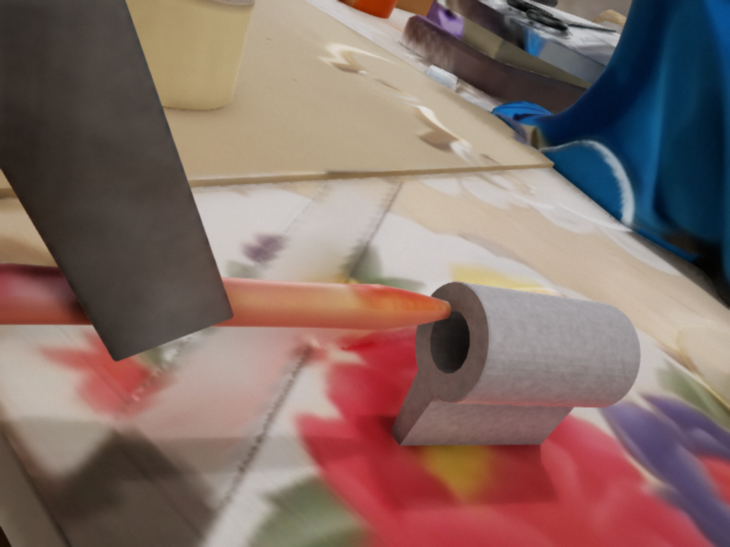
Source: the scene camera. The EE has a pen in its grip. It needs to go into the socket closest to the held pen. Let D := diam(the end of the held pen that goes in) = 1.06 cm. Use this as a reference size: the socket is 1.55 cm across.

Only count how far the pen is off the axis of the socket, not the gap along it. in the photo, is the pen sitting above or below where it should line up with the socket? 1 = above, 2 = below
1
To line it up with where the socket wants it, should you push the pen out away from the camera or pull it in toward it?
Pull in
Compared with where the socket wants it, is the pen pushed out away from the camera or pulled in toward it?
Pushed out
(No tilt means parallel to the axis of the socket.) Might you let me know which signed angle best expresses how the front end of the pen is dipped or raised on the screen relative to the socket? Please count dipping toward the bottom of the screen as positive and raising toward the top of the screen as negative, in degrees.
-3.8°
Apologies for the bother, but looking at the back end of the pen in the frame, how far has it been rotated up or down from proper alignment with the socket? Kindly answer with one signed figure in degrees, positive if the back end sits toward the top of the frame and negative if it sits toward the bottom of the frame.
-3.8°
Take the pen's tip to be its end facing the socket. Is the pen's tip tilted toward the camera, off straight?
No.
